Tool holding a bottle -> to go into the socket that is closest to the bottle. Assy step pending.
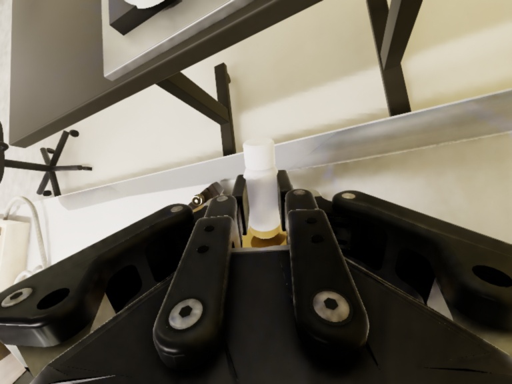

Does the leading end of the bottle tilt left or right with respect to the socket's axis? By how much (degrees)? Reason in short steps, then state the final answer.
Leading end at (265, 230)
50 mm back along its center line: (260, 163)
If it were straight, that would be at (239, 165)
The difference has a component of 19.8 px right
At about 1.67 px/mm, that's 19.8 / 1.67 = 11.9 mm
Its back end leans asin(11.9 / 50) = 14° that way, so its leading end points left
Final answer: 14° left
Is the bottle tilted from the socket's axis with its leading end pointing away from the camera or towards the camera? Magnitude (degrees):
7° away
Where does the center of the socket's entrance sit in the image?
(268, 237)
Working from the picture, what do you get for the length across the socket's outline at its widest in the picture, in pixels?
38
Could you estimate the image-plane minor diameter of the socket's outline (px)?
23
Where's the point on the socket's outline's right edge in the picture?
(285, 230)
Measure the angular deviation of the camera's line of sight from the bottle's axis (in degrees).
50
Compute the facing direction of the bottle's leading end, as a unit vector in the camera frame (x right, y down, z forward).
[0.09, 0.87, 0.49]
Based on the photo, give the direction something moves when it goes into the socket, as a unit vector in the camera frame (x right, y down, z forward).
[0.34, 0.85, 0.40]
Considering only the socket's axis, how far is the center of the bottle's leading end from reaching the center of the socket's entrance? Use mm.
7.0 mm
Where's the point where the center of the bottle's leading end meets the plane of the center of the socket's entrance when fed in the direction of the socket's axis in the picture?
(268, 237)
